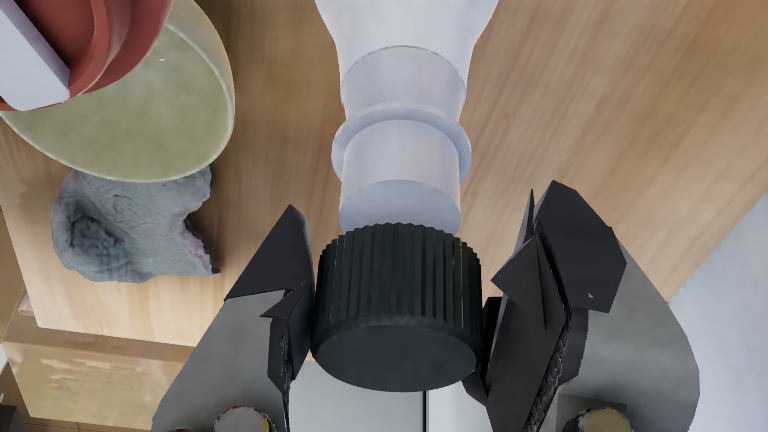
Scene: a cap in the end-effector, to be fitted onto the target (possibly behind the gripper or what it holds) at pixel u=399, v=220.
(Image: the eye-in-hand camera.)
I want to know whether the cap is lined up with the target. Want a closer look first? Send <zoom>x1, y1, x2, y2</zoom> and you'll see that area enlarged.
<zoom>210, 90, 550, 430</zoom>
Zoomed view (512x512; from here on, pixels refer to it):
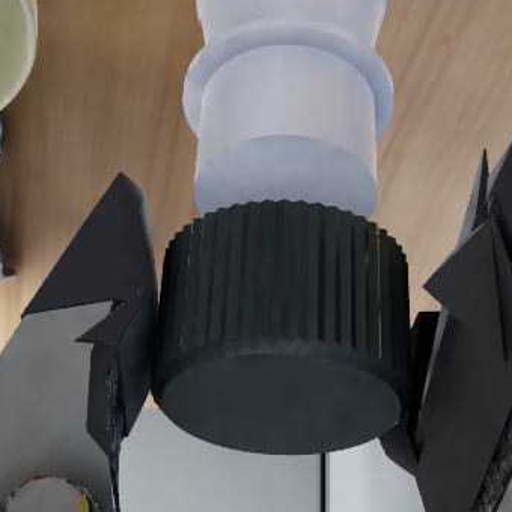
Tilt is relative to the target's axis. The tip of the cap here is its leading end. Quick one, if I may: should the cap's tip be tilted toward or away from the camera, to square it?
Away
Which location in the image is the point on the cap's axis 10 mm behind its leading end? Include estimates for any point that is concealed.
[283, 337]
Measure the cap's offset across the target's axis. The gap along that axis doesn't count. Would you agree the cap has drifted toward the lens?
Yes
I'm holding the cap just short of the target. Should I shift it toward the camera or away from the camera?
I should shift it away from the camera.
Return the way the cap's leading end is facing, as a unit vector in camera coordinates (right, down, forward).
[0.04, -0.81, 0.58]
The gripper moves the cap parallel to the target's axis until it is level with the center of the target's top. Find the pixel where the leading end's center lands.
[287, 173]
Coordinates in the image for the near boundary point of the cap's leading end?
[287, 198]
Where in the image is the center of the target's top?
[285, 197]
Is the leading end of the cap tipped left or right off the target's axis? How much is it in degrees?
0°
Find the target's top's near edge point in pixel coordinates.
[287, 134]
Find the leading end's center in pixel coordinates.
[285, 268]
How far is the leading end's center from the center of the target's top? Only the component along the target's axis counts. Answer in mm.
16 mm
